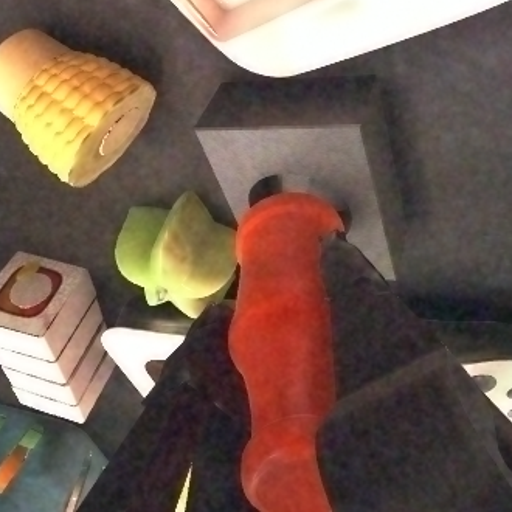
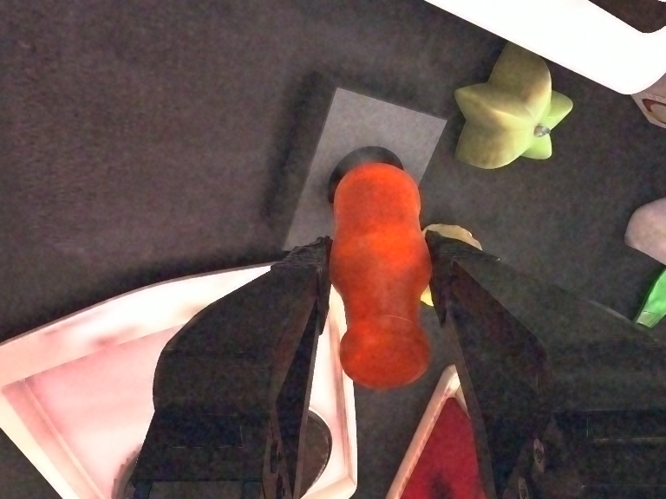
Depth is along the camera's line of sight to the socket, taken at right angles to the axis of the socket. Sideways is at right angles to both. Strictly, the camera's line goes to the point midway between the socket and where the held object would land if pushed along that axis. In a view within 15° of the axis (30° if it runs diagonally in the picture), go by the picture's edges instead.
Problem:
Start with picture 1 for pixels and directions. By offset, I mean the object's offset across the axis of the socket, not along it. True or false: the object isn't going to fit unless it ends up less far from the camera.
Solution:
False

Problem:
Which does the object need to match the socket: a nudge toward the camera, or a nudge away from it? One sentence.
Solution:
It needs a nudge away from the camera.

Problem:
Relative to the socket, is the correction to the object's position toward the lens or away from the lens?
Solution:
Away from the lens

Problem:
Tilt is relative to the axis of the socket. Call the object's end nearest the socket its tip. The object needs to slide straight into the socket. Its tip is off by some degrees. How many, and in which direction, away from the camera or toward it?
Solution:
20 degrees, away from the camera.

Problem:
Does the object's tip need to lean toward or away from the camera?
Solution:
It needs to lean toward the camera.

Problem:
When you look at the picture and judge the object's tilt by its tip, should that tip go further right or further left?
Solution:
The tip should go further right.
